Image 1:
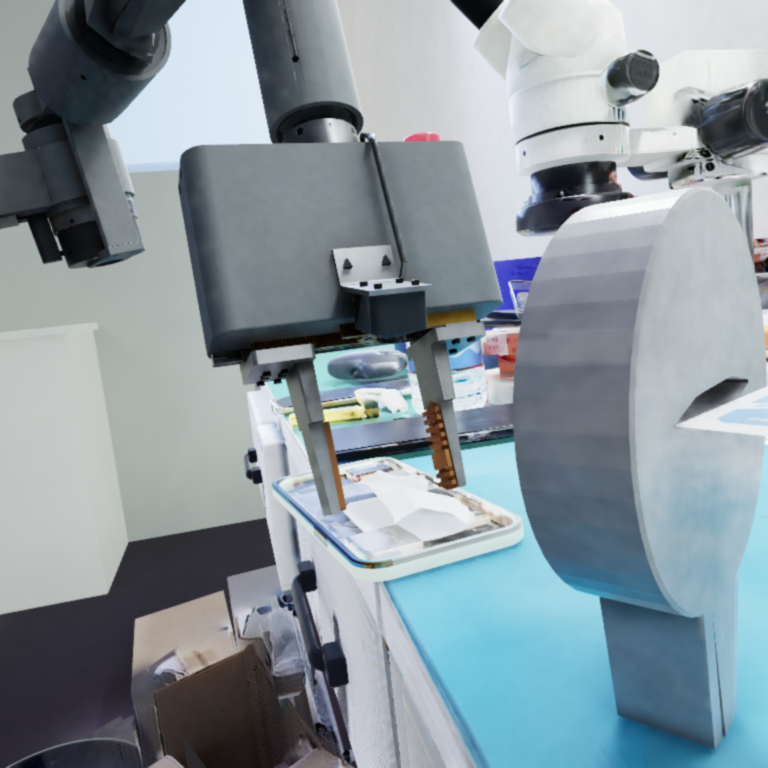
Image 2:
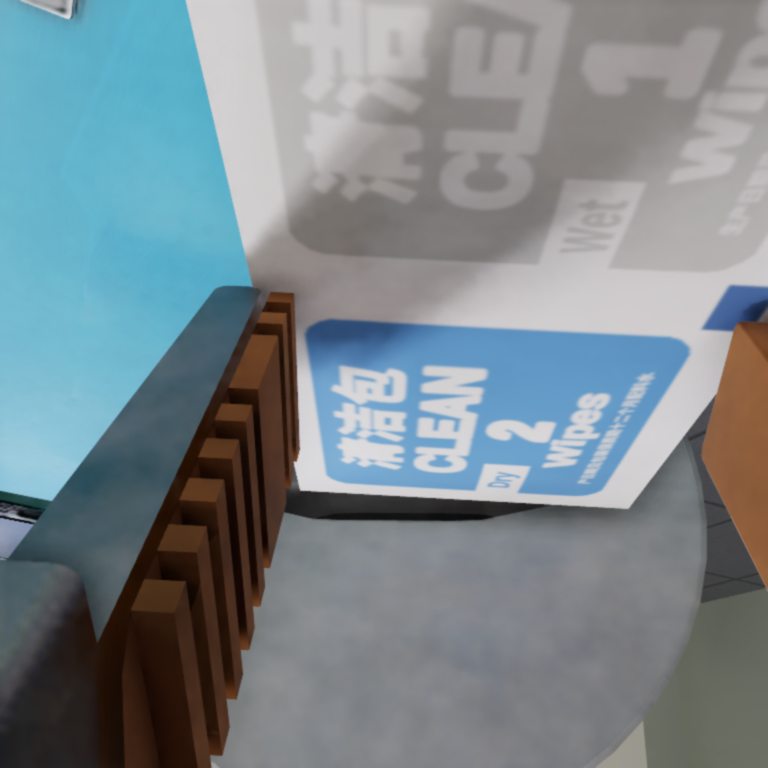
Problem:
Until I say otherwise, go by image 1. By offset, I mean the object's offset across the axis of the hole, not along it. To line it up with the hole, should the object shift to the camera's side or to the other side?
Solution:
the other side
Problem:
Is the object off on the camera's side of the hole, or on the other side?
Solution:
the camera's side
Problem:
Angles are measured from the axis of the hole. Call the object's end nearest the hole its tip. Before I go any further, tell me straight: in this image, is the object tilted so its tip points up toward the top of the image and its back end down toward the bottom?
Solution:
Yes
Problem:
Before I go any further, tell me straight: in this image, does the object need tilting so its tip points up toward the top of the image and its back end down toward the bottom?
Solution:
No
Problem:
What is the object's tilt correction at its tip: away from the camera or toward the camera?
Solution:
The tip needs 8° toward the camera.
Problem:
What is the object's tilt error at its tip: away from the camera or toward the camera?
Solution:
The tip is off by 8° away from the camera.
